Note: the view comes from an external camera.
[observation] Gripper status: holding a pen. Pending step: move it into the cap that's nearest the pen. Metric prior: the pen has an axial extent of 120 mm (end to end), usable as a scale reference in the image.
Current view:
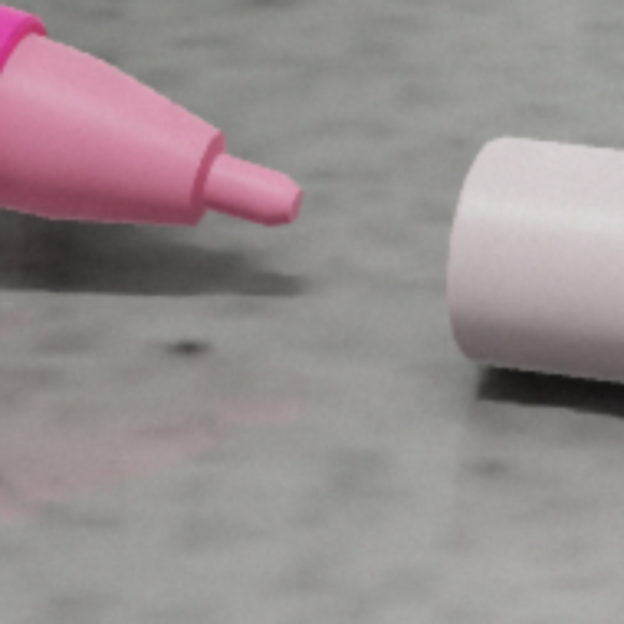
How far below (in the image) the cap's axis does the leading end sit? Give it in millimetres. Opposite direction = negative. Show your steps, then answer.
Leading end at [296, 206], cap at [486, 249]
Gap along the axis ≈ 16.9 mm
Pushed straight in, it lands at [516, 233]
Its miss has a component of 20.0 px toward the top of the picture
Scale that way ≈ 14.05 px/mm
Offset = 20.0 / 14.05 = 1.4 mm
=> -1.4

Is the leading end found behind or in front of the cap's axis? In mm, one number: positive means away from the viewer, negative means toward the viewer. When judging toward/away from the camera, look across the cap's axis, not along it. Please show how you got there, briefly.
Leading end at [296, 206], cap at [486, 249]
Gap along the axis ≈ 16.9 mm
Pushed straight in, it lands at [516, 233]
Its miss has a component of 27.2 px away from the viewer
Scale that way ≈ 4.54 px/mm
Offset = 27.2 / 4.54 = 6.0 mm
=> 6.0

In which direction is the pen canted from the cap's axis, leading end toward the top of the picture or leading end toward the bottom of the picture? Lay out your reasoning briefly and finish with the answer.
Leading end at [296, 206]
20 mm back along its center line: [42, 128]
If it were straight, that would be at [42, 175]
The difference has a component of 46.6 px toward the top of the picture
At about 13.66 px/mm, that's 46.6 / 13.66 = 3.4 mm
Its back end leans asin(3.4 / 20) = 10° that way, so its leading end points toward the bottom of the picture
=> down

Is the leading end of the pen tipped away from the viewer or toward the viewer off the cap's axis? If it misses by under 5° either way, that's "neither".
away

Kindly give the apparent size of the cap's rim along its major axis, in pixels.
202

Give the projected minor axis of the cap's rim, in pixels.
66

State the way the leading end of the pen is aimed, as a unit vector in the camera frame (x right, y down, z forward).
[0.91, 0.30, -0.27]

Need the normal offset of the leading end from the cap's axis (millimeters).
6.2
